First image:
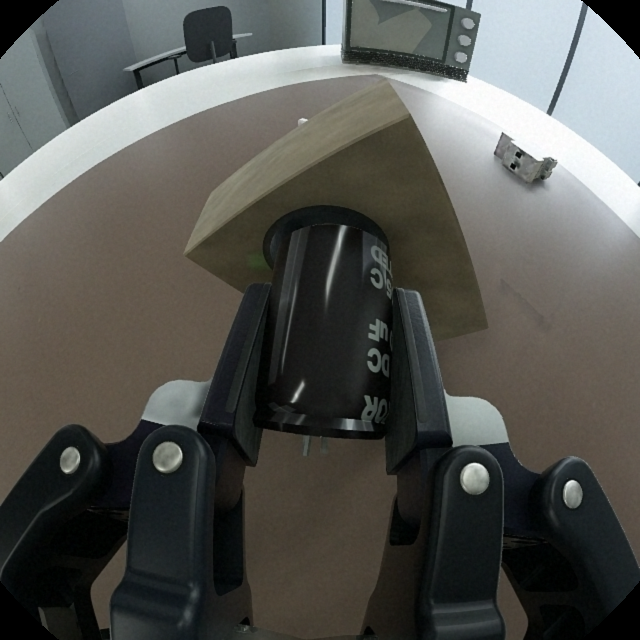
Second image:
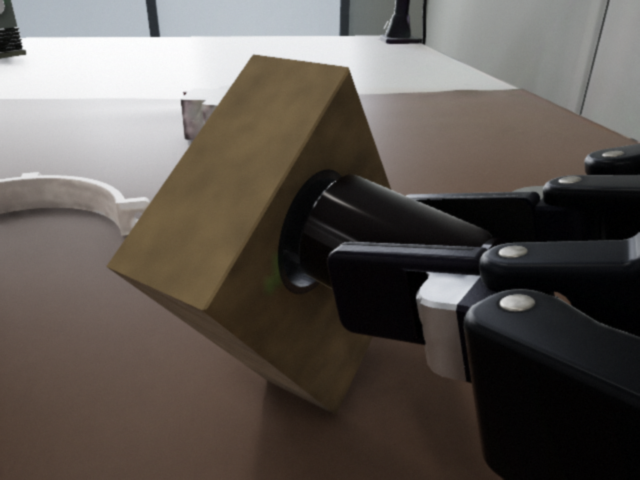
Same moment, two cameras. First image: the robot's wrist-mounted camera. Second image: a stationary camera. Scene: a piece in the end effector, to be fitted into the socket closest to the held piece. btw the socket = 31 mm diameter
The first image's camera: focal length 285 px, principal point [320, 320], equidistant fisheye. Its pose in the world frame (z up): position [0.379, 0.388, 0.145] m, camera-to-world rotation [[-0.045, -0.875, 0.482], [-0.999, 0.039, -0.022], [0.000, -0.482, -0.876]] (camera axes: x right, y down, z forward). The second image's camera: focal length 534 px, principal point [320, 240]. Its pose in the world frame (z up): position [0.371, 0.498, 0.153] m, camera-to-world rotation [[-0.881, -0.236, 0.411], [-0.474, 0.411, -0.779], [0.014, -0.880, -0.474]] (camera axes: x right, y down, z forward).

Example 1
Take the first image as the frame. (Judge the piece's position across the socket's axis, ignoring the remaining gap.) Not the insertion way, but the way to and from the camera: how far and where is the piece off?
2.3 mm too close to the camera

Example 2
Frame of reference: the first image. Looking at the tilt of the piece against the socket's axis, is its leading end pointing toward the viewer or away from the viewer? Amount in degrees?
7° toward

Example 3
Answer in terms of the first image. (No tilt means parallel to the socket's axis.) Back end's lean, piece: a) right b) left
b

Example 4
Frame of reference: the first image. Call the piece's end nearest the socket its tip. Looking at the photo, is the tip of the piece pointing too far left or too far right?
It's pointing too far right.

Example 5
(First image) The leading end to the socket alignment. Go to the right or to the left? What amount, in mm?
2.3 mm left

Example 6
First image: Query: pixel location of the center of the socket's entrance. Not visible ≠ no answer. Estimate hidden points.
[325, 255]

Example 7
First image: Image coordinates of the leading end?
[334, 258]

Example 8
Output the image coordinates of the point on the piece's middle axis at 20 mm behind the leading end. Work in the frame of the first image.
[327, 330]

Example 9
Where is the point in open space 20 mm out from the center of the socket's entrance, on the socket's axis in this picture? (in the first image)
[323, 318]

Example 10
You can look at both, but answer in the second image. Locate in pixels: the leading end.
[331, 225]

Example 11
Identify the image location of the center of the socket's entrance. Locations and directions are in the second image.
[316, 232]

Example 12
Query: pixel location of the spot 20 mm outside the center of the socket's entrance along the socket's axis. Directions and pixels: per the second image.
[381, 253]

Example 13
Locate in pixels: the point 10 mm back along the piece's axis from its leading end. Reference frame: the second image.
[362, 240]

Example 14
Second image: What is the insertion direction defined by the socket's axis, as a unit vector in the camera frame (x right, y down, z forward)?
[-0.84, -0.27, 0.48]

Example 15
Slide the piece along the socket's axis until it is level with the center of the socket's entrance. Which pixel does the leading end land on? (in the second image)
[321, 222]

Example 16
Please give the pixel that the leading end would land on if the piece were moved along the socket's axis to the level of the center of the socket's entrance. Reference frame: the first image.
[334, 249]

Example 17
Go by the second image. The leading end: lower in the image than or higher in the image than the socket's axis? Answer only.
Higher

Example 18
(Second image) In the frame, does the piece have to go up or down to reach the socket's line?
It has to go down in the frame.
